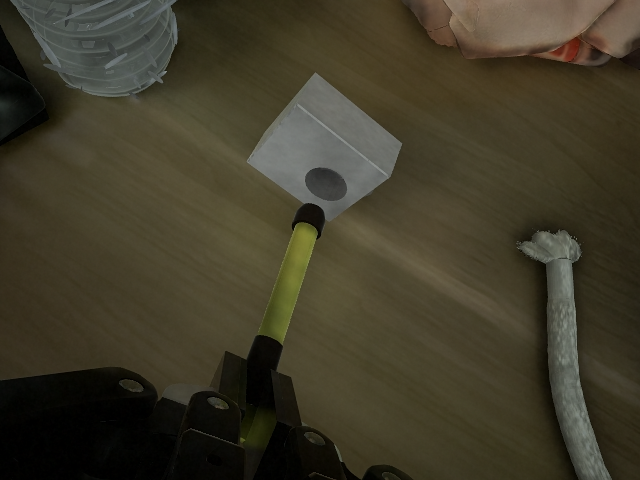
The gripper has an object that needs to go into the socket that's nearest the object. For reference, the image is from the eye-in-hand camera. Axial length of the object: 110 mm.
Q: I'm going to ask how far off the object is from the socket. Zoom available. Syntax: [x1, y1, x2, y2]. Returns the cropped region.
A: [200, 90, 420, 310]
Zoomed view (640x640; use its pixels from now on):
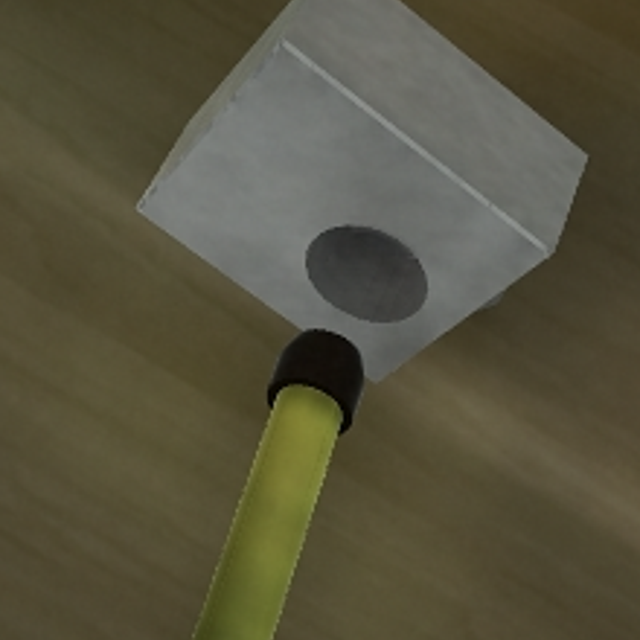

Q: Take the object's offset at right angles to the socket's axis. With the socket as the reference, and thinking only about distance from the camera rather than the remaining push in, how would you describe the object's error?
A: Closer to the camera than the target
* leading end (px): (327, 355)
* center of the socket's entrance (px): (366, 275)
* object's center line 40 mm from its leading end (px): (213, 612)
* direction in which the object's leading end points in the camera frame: [0.32, -0.77, 0.55]
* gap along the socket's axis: 1.84 cm
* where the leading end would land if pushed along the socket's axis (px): (371, 260)
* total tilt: 3°
